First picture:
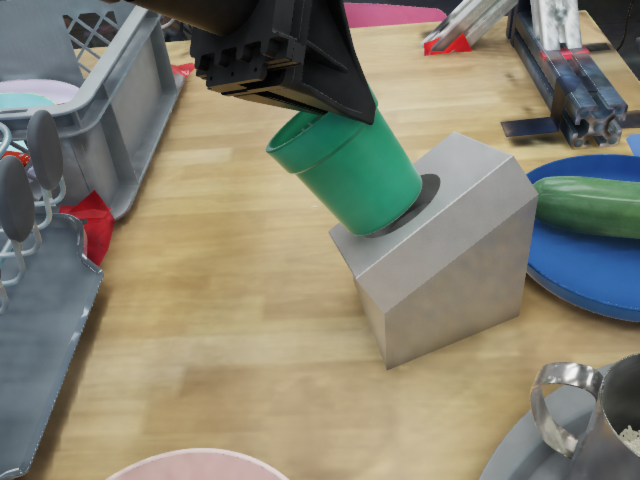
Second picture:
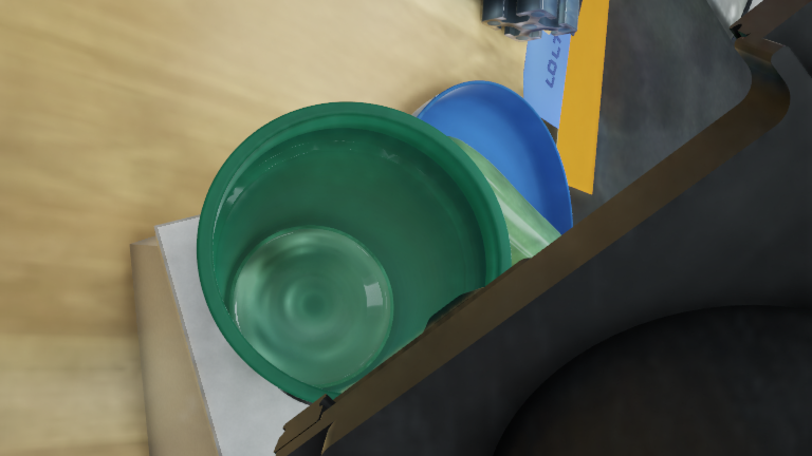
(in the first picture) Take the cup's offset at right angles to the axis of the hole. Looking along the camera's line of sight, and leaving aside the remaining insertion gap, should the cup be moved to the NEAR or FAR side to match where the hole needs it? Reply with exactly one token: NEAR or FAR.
NEAR
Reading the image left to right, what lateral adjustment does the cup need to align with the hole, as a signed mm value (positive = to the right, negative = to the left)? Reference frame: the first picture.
+7.3 mm
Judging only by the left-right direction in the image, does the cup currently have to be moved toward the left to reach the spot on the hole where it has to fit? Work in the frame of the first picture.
No
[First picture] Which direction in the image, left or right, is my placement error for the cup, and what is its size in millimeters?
Left, 7.3 mm
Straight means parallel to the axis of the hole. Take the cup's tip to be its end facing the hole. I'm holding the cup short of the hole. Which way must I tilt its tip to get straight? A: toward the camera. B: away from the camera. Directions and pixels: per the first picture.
B
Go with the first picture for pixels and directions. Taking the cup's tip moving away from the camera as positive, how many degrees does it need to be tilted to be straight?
1.7°
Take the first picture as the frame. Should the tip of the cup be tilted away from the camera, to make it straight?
Yes
